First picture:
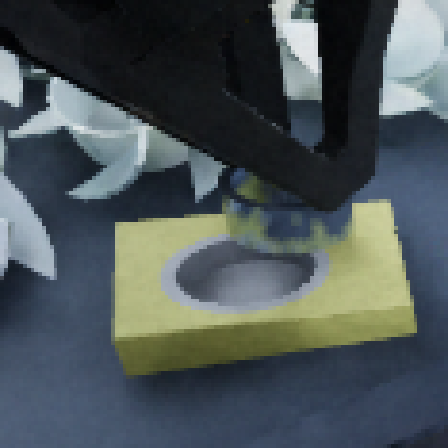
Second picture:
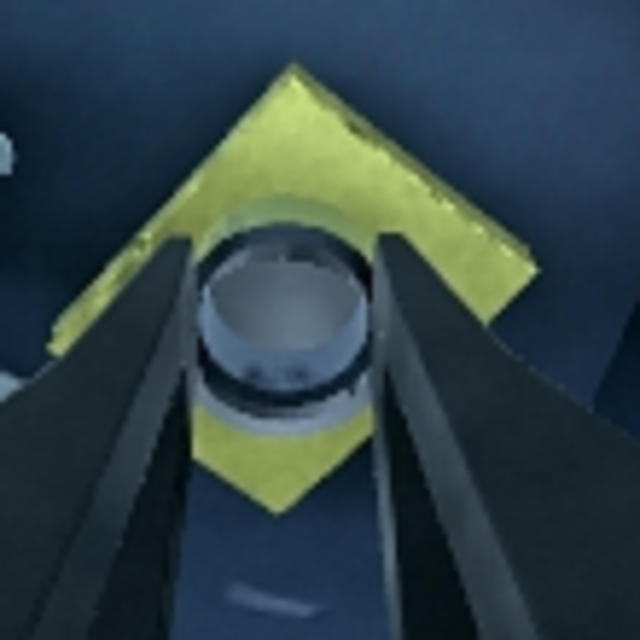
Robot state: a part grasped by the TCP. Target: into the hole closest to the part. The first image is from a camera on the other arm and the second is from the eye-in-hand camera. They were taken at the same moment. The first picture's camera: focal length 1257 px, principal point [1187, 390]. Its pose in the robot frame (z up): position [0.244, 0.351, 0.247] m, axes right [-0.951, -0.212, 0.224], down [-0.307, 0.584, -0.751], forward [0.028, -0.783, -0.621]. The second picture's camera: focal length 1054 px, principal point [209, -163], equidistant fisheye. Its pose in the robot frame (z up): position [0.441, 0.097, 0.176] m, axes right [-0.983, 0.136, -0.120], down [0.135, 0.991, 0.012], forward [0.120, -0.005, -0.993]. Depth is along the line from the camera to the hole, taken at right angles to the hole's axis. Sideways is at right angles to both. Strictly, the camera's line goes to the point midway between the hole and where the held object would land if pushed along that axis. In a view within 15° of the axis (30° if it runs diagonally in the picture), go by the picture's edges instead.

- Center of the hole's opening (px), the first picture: [247, 270]
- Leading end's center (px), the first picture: [292, 224]
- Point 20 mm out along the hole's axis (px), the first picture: [224, 192]
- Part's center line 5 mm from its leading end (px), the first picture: [288, 205]
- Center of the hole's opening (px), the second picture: [281, 343]
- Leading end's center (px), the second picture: [286, 283]
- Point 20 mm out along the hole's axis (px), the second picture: [271, 421]
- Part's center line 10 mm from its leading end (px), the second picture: [284, 314]
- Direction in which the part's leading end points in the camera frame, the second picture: [0.10, 0.05, 0.99]
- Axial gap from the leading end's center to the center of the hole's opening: 6.1 mm
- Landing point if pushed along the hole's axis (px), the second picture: [288, 264]
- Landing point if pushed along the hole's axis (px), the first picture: [297, 246]

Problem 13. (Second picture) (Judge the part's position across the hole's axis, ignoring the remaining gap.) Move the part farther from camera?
Yes

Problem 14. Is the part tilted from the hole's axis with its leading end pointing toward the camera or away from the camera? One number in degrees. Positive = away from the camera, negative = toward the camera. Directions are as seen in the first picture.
-0.8
